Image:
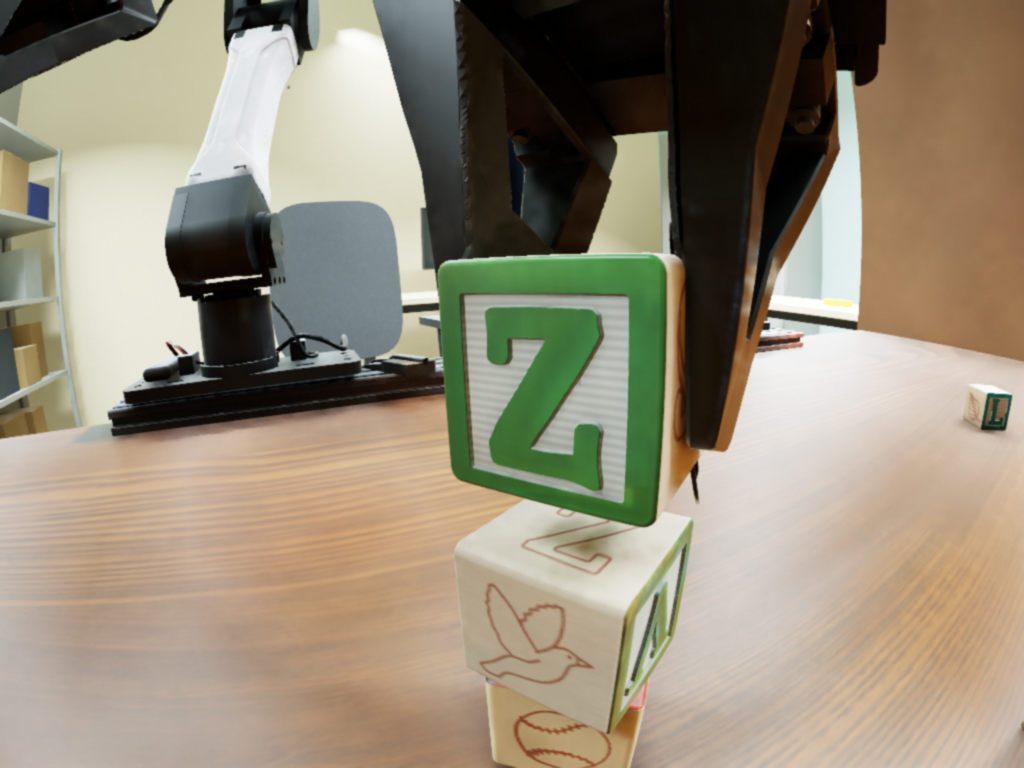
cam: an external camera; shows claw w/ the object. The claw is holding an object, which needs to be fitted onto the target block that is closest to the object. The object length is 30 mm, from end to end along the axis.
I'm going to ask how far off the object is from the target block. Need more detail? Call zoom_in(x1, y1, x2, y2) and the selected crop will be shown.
zoom_in(340, 140, 860, 660)
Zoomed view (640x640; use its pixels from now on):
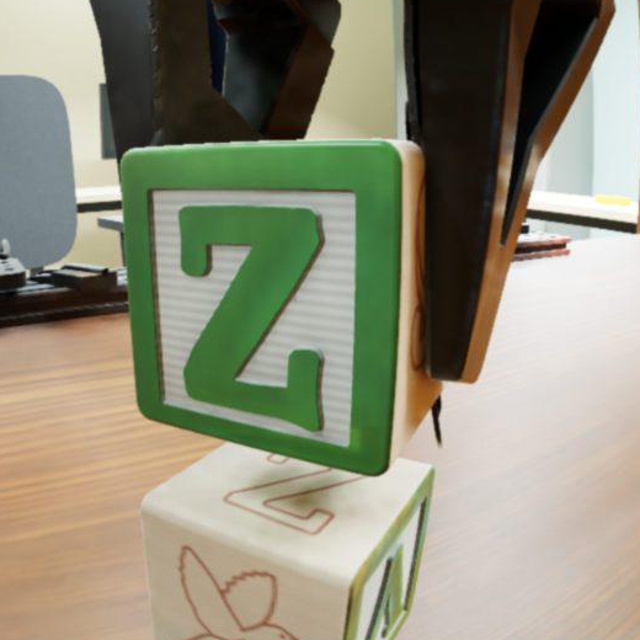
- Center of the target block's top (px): (296, 482)
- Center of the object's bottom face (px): (310, 398)
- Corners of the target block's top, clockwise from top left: (136, 496), (258, 418), (438, 462), (355, 578)
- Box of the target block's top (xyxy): [136, 418, 438, 578]
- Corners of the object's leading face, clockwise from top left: (135, 418), (264, 346), (457, 376), (386, 483)
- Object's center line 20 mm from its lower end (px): (311, 235)
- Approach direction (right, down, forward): [0.02, 0.97, 0.23]
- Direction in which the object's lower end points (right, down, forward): [0.04, 0.97, 0.24]
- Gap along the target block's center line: 13.2 mm
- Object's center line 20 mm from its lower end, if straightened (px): (313, 234)
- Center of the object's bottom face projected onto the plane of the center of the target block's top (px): (306, 490)
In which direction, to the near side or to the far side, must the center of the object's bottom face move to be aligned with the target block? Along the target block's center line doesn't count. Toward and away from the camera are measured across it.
Far side
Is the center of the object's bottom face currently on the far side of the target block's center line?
No
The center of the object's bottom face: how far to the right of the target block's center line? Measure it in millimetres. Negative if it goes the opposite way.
1.4
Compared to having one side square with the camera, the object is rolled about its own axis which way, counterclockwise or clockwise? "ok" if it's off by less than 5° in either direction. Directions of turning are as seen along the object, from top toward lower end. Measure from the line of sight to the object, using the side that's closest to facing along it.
Clockwise
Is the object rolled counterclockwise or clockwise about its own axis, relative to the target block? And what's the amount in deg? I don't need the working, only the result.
2° counterclockwise
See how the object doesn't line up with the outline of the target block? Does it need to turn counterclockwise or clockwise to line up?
clockwise
